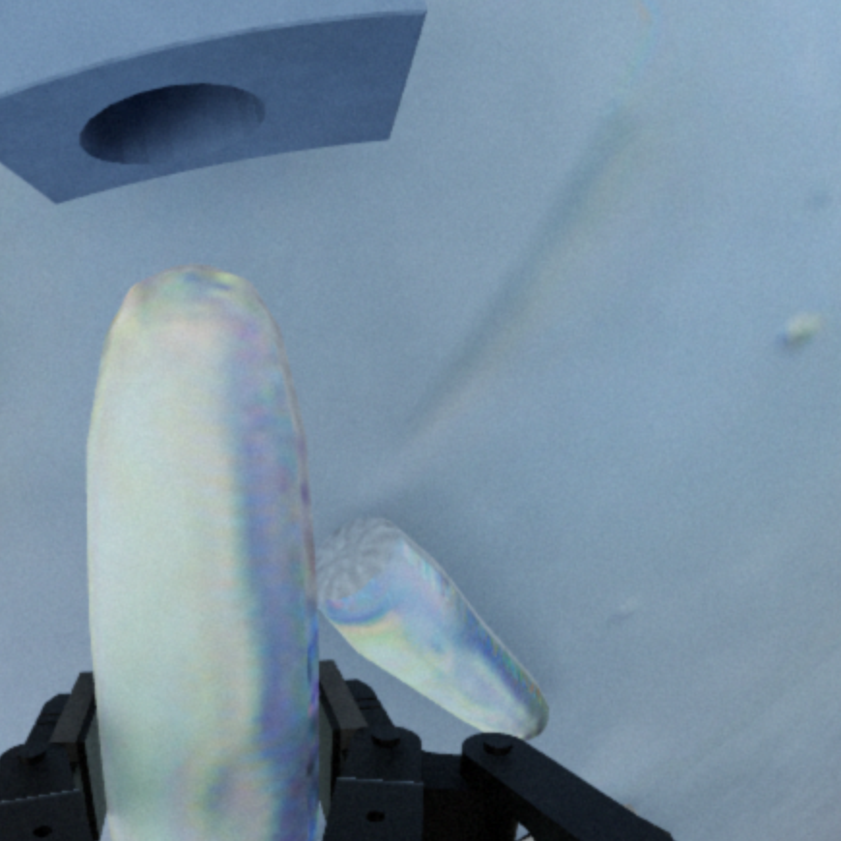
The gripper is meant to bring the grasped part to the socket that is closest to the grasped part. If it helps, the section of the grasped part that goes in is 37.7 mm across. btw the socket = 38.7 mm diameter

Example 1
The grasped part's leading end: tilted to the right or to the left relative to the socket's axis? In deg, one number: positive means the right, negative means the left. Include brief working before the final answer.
Leading end at (190, 273)
50 mm back along its center line: (201, 518)
If it were straight, that would be at (233, 513)
The difference has a component of 31.1 px to the left
At about 5.01 px/mm, that's 31.1 / 5.01 = 6.2 mm
Its back end leans asin(6.2 / 50) = 7° that way, so its leading end points to the right
=> 7
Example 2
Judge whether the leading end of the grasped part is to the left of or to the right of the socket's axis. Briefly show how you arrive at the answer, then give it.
Leading end at (190, 273), socket at (173, 127)
Gap along the axis ≈ 33.6 mm
Pushed straight in, it lands at (162, 128)
Its miss has a component of 10.3 px to the left
Scale that way ≈ 4.86 px/mm
Offset = 10.3 / 4.86 = 2.1 mm
=> left
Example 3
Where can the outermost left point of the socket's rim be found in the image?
(80, 146)
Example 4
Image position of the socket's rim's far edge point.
(178, 160)
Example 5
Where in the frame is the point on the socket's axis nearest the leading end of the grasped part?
(200, 271)
